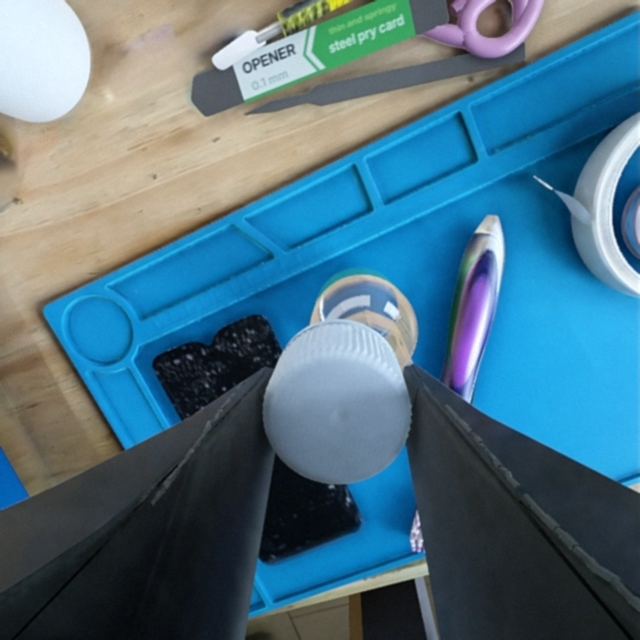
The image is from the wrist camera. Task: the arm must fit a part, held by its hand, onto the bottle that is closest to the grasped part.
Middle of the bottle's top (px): (370,363)
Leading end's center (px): (338,378)
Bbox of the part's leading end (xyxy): [277, 318, 400, 433]
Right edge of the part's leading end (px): (399,372)
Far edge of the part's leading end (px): (344,433)
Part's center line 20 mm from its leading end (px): (336,413)
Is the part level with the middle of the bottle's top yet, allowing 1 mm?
No
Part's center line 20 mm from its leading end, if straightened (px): (337,411)
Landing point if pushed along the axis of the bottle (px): (338,352)
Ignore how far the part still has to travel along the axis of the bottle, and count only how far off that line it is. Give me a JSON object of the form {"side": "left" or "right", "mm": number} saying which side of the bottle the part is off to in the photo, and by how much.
{"side": "left", "mm": 9}
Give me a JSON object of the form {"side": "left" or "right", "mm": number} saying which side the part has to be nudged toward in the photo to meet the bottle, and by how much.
{"side": "right", "mm": 9}
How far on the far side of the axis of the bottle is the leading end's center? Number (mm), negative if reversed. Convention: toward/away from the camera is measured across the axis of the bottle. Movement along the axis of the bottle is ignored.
-5
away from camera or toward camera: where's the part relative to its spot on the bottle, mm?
toward camera, 5 mm
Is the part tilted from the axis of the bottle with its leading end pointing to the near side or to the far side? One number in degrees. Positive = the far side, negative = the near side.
-1
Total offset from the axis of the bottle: 11 mm
